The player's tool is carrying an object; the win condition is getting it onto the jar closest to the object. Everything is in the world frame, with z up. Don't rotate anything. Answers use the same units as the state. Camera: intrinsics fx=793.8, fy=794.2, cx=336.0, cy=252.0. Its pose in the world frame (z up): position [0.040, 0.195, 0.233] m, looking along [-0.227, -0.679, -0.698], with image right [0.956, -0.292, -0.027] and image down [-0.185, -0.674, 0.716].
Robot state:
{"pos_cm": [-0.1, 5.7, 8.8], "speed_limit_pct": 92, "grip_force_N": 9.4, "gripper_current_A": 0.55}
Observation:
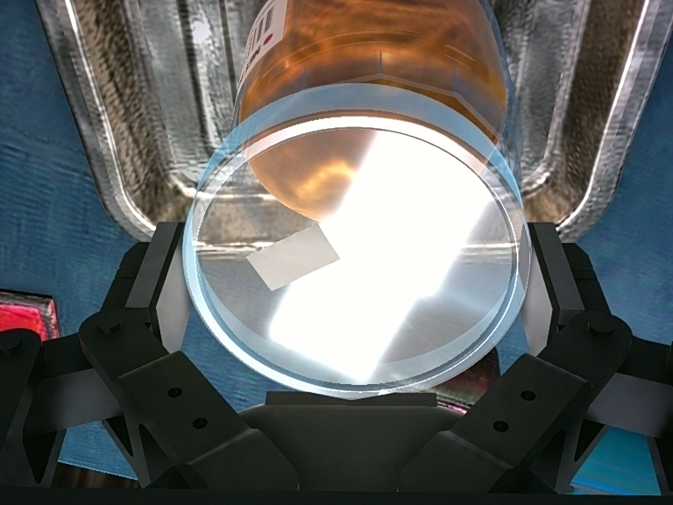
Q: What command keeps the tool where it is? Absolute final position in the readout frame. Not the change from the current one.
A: [-0.1, 5.7, 8.8]
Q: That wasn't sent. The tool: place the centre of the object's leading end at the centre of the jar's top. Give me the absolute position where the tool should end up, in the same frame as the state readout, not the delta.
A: [0.3, 5.3, 6.7]
